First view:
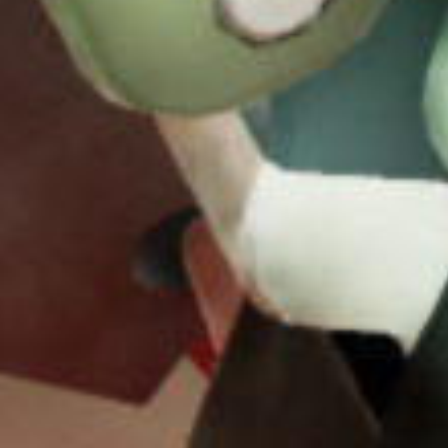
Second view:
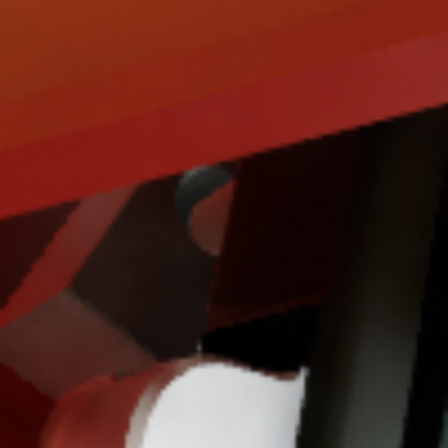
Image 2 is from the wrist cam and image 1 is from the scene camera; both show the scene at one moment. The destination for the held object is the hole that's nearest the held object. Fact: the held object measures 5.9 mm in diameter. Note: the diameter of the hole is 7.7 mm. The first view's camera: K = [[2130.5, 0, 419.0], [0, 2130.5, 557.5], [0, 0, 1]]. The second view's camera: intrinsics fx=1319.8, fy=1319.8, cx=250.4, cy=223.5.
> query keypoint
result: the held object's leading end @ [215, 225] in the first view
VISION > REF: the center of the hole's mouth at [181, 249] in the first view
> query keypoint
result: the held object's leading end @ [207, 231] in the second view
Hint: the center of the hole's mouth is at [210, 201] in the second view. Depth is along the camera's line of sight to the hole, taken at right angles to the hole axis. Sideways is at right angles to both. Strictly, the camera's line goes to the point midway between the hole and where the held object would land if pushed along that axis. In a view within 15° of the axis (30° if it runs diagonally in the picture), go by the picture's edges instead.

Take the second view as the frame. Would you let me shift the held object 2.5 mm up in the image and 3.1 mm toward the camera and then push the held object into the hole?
Not yet. That move goes the wrong way. Tilt the held object's tail end 11° toward the camera, pivoting on its leading end. Move the held object 2.5 mm up in the image and 3.1 mm away from the camera. Then slide it straight in.
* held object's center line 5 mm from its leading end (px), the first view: [236, 277]
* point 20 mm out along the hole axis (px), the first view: [309, 437]
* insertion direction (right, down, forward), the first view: [-0.49, -0.71, 0.51]
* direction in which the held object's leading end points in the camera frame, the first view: [-0.33, -0.81, 0.49]
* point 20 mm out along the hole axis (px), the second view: [297, 147]
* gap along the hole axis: 2.2 mm
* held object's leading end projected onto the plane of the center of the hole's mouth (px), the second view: [199, 236]
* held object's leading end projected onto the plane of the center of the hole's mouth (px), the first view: [202, 205]
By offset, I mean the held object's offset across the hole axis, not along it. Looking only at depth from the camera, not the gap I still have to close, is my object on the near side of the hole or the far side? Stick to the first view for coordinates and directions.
It's on the near side.
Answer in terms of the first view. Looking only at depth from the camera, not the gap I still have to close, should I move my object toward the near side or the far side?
Toward the far side.
